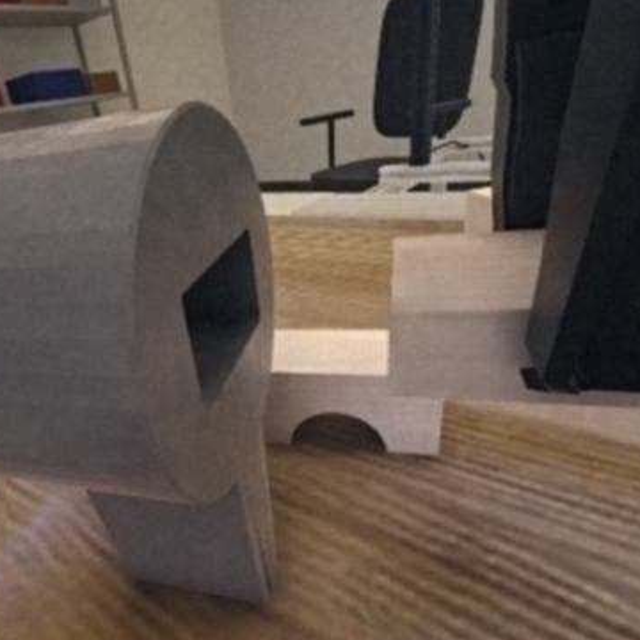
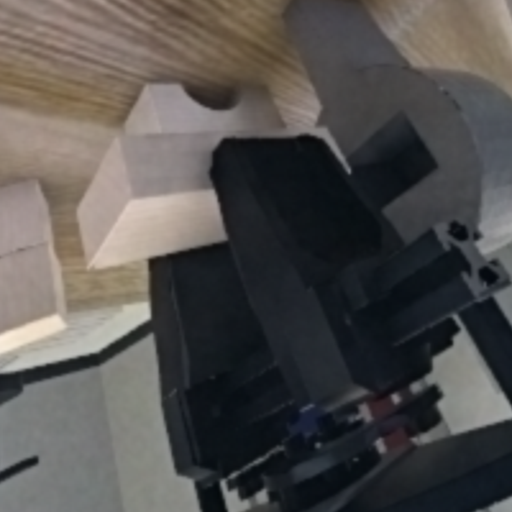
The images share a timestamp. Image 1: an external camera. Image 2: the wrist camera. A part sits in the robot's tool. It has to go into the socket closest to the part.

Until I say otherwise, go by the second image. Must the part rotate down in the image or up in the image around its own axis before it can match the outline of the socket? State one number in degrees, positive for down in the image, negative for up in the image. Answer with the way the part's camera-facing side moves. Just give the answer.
+3
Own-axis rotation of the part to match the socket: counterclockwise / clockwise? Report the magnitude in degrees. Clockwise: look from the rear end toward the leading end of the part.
clockwise, 3°
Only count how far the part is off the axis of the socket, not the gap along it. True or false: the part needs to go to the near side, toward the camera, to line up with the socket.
True
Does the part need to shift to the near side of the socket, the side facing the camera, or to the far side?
near
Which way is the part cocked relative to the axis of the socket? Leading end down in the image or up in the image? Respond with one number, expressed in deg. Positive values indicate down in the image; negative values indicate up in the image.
0
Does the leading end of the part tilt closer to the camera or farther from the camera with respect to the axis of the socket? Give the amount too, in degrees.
0°
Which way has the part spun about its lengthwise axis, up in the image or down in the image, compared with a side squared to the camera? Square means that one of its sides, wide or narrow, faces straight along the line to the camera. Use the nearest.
up
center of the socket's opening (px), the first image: x=229, y=310
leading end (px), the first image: x=390, y=309
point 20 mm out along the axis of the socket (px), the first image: x=347, y=309
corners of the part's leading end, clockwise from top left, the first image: x=392, y=236, x=391, y=308, x=387, y=397, x=388, y=309
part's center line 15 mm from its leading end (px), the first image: x=492, y=308
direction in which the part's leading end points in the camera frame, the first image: [-0.94, -0.02, 0.33]
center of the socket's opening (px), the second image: x=382, y=167
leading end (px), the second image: x=310, y=177
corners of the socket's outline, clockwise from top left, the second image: x=335, y=168, x=401, y=108, x=439, y=166, x=363, y=222
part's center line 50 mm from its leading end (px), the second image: x=145, y=199
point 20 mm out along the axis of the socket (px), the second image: x=338, y=173
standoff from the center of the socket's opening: 26.4 mm
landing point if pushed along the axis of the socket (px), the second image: x=369, y=169
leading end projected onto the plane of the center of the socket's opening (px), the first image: x=238, y=310
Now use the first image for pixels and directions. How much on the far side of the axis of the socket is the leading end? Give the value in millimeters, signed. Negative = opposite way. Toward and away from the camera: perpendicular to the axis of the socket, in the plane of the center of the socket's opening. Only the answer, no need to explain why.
+5.0
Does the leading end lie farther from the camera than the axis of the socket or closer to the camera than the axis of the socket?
farther
